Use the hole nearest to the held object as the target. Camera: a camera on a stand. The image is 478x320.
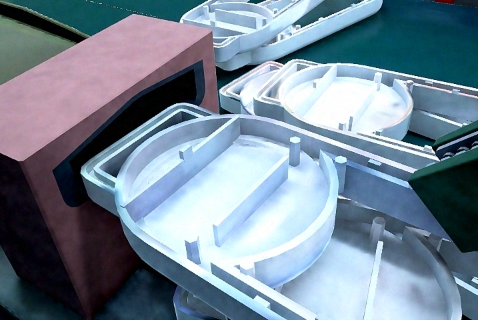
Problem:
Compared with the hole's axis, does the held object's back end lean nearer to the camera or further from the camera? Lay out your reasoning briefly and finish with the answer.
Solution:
If it were straight, the held object would be seen about 52° from end-on
It's seen about 48° from end-on
Its back end leans 52 - 48 = 4° nearer to the camera, so its leading end points further from the camera
=> nearer
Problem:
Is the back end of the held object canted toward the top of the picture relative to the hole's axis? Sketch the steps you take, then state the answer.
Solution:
Leading end at (134, 144)
50 mm back along its center line: (254, 201)
If it were straight, that would be at (263, 191)
The difference has a component of 12.1 px toward the bottom of the picture
At about 3.48 px/mm, that's 12.1 / 3.48 = 3.5 mm
Its back end leans asin(3.5 / 50) = 4° that way, so its leading end points toward the top of the picture
=> no
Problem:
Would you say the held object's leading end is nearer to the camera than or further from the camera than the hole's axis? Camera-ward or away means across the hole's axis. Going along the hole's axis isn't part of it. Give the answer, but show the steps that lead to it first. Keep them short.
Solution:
Leading end at (134, 144), hole at (142, 123)
Gap along the axis ≈ 3.2 mm
Pushed straight in, it lands at (127, 141)
Its miss has a component of 8.0 px nearer to the camera
Scale that way ≈ 1.82 px/mm
Offset = 8.0 / 1.82 = 4.4 mm
=> nearer
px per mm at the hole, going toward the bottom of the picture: 2.8
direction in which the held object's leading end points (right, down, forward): [-0.78, -0.34, 0.52]
